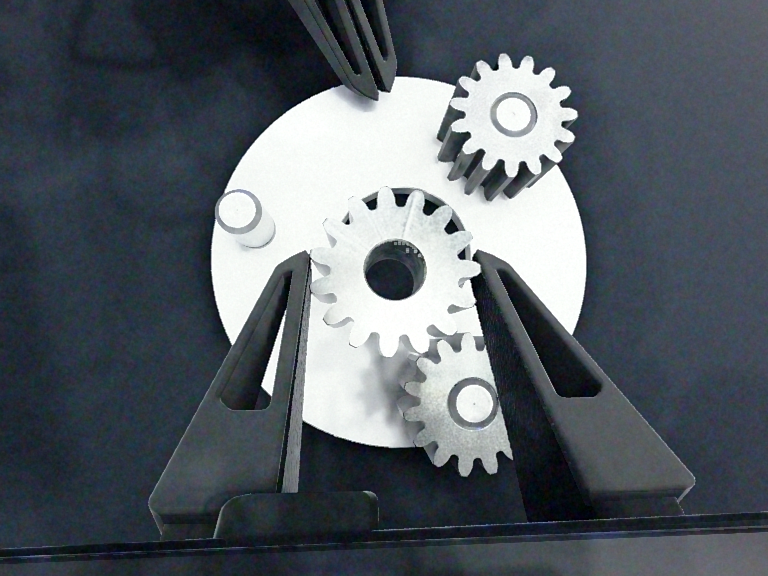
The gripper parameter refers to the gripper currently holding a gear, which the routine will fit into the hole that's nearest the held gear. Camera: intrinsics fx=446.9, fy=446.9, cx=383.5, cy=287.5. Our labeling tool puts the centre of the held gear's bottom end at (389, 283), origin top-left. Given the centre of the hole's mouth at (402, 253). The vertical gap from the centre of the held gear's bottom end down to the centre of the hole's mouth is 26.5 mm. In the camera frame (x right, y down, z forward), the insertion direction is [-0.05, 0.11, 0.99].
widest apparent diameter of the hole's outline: 138 px
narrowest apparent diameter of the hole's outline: 134 px
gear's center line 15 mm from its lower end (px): (392, 276)
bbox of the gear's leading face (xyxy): [319, 215, 458, 353]
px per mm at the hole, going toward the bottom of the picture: 2.7
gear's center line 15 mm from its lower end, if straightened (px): (392, 276)
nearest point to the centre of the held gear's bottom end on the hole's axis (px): (410, 237)
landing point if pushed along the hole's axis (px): (384, 292)
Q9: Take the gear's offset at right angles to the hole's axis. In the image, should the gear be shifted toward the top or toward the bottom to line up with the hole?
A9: Toward the top
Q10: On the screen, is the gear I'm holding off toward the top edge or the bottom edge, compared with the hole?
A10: bottom
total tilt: 1 degree
